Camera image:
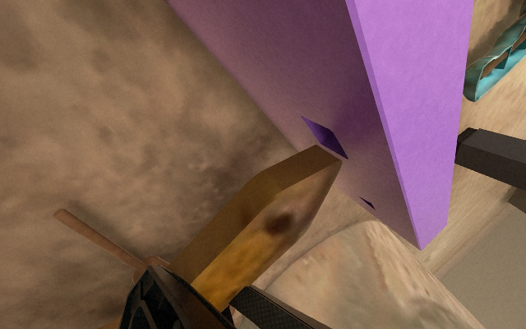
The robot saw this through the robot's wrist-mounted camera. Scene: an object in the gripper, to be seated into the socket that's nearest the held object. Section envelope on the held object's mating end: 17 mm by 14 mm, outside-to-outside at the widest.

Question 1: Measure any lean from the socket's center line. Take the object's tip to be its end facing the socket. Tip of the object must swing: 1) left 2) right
1
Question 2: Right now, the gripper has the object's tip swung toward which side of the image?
Right
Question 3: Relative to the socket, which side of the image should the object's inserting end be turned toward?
Left
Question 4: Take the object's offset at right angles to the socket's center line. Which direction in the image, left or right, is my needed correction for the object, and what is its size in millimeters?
Left, 5 mm
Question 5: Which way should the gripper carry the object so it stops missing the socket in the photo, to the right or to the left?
It should carry it to the left.
